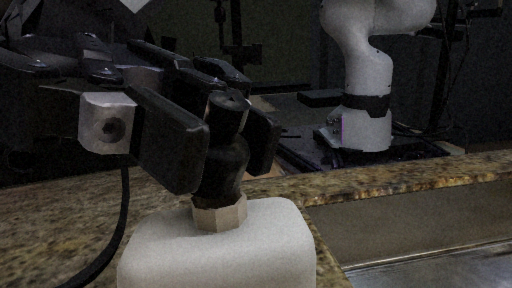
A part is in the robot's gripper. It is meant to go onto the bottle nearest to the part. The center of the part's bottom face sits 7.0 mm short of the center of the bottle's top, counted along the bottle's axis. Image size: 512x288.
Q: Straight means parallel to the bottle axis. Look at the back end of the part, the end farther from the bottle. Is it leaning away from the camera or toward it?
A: Toward it
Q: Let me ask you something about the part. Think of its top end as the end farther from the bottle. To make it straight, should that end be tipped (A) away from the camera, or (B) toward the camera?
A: A
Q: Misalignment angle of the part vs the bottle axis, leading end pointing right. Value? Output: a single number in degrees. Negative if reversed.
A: -17
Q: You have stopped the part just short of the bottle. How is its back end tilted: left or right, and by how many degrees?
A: Right, 17°
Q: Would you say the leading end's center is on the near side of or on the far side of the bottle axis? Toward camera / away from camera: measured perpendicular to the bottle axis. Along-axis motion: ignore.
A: far side
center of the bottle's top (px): [218, 196]
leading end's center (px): [208, 177]
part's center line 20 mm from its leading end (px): [222, 129]
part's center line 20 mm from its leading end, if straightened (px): [202, 122]
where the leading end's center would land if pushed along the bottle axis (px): [210, 194]
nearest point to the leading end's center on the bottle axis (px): [216, 178]
